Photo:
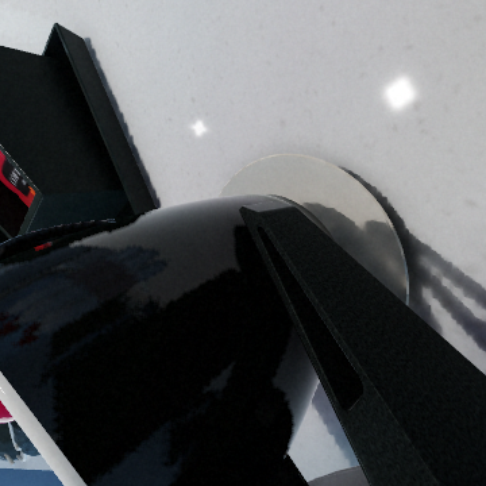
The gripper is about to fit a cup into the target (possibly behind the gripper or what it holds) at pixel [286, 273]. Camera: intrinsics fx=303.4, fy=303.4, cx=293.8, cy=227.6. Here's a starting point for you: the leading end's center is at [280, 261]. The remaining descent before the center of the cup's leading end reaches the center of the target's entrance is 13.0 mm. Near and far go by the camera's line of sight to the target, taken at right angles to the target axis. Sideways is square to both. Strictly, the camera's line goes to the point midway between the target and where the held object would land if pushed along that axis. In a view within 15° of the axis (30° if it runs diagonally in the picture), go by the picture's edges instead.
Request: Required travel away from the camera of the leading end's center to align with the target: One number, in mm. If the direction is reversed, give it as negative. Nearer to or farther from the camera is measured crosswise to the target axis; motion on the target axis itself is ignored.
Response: 11

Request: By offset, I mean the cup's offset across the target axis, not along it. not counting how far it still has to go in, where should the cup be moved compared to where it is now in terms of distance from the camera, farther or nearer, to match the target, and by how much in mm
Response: farther, 11 mm

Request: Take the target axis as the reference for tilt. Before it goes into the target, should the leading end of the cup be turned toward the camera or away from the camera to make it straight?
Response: away

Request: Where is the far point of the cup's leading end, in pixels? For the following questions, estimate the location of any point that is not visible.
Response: [243, 279]

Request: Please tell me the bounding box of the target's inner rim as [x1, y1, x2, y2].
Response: [209, 160, 399, 378]

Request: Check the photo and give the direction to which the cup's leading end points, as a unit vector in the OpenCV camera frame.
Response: [0.54, -0.40, 0.74]

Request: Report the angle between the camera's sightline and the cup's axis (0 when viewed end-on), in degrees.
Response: 48

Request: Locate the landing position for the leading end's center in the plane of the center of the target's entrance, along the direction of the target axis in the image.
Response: [295, 254]

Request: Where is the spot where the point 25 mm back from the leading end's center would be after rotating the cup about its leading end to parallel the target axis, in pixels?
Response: [243, 278]
